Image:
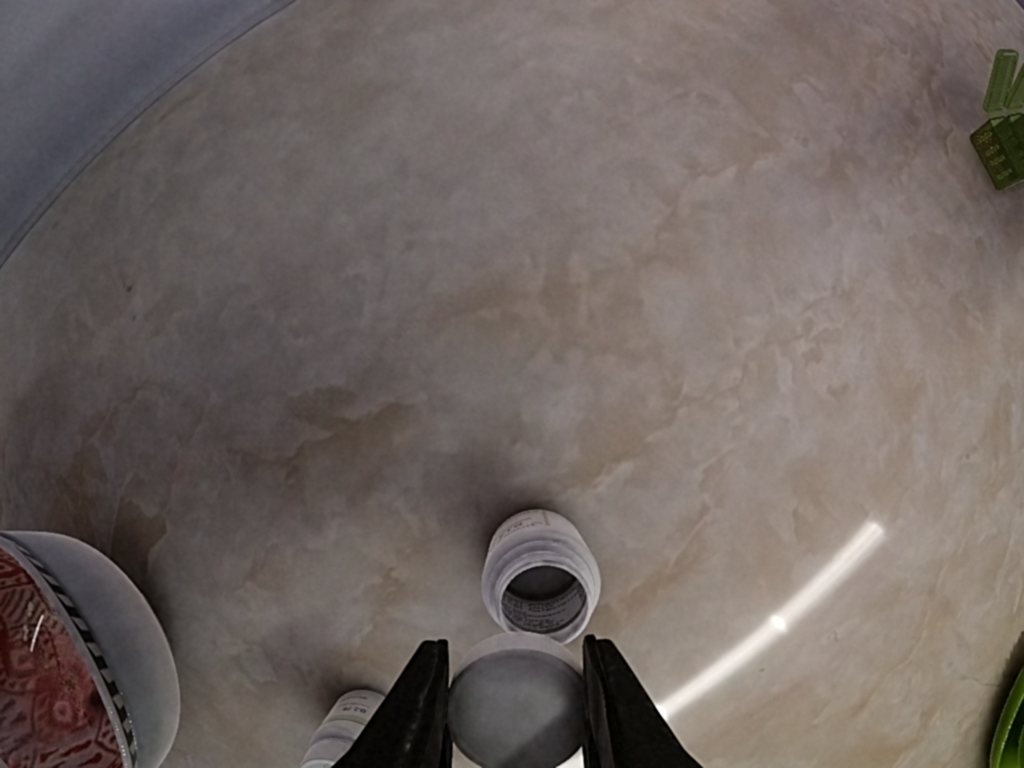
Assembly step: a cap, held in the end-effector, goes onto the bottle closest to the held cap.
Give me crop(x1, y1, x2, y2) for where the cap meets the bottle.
crop(380, 488, 660, 768)
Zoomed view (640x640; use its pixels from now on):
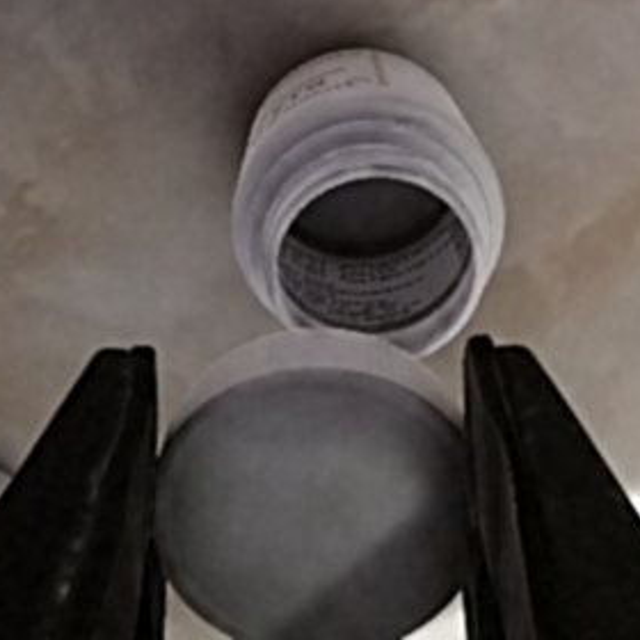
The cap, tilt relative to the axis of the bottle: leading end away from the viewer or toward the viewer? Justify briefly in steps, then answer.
Leading end at (318, 469)
10 mm back along its center line: (317, 510)
If it were straight, that would be at (318, 522)
The difference has a component of 11.9 px toward the viewer
At about 9.51 px/mm, that's 11.9 / 9.51 = 1.3 mm
Its rear end leans asin(1.3 / 10) = 7° that way, so its leading end points away from the viewer
=> Away
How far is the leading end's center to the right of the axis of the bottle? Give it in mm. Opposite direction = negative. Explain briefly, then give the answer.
Leading end at (318, 469), bottle at (375, 270)
Gap along the axis ≈ 24.8 mm
Pushed straight on, it lands at (318, 367)
Its miss has a component of 64.4 px to the left
Scale that way ≈ 9.06 px/mm
Offset = 64.4 / 9.06 = 7.1 mm
=> -7.1
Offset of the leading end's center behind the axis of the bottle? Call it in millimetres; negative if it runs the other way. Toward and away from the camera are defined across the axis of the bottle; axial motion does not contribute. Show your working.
Leading end at (318, 469), bottle at (375, 270)
Gap along the axis ≈ 24.8 mm
Pushed straight on, it lands at (318, 367)
Its miss has a component of 92.1 px away from the viewer
Scale that way ≈ 8.11 px/mm
Offset = 92.1 / 8.11 = 11.4 mm
=> 11.4
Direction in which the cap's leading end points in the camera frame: [0.02, 0.22, 0.98]
